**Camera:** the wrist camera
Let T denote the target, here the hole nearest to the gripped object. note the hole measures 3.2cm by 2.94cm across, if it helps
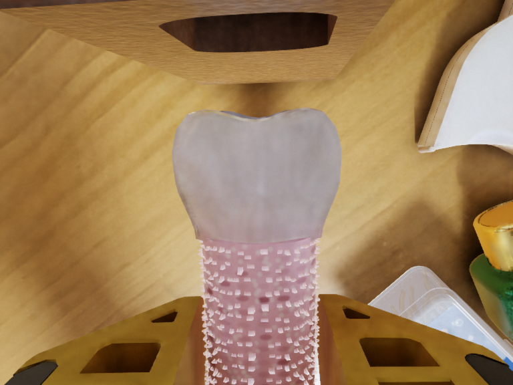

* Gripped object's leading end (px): [257, 109]
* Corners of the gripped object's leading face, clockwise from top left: [180, 109], [329, 106], [308, 108], [209, 110]

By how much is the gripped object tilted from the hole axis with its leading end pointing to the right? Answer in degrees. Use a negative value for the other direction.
0
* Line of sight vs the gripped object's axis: 89°
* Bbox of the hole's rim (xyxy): [162, 12, 336, 52]
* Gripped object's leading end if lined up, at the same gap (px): [255, 109]

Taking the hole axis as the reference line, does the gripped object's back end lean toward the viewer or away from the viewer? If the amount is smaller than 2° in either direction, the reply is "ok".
ok

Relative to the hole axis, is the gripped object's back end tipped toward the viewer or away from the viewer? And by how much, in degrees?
1° away

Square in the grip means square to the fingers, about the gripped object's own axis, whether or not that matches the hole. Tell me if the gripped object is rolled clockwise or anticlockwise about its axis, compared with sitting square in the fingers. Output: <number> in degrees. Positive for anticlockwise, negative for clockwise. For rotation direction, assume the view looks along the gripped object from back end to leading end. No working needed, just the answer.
+1
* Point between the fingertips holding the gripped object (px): [260, 307]

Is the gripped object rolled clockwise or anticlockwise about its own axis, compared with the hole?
Clockwise

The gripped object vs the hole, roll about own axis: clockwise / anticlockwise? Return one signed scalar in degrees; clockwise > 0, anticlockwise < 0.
+5
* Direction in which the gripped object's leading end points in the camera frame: [-0.02, -0.98, -0.20]

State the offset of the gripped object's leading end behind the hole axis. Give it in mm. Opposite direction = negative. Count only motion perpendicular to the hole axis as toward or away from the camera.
-2

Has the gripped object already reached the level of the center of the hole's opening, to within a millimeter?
No
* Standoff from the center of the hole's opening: 14 mm
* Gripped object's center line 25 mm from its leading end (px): [259, 234]
